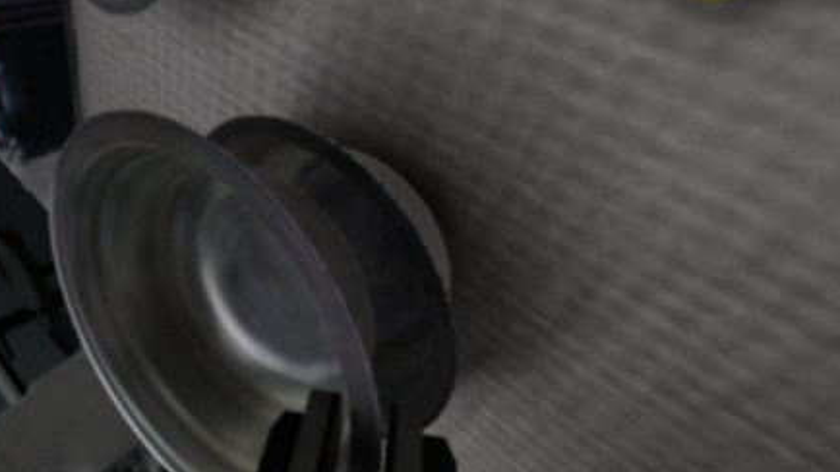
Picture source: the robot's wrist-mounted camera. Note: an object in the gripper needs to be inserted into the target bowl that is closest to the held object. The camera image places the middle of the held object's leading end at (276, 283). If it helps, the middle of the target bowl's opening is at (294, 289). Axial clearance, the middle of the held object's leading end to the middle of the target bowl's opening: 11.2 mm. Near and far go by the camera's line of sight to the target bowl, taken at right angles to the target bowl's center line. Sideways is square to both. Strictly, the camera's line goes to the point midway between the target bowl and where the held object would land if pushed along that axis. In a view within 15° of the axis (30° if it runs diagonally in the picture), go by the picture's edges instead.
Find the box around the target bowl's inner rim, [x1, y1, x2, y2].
[198, 137, 435, 422]
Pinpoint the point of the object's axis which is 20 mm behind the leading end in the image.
(237, 308)
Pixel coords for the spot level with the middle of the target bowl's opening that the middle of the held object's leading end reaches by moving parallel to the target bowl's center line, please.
(298, 269)
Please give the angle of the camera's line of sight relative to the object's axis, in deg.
49
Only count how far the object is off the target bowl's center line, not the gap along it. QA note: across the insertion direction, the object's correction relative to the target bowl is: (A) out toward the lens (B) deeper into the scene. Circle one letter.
B
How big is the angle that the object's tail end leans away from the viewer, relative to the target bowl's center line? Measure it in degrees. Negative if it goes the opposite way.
-9
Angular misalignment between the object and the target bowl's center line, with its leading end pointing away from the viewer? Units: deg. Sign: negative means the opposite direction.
+9
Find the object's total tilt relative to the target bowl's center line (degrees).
9
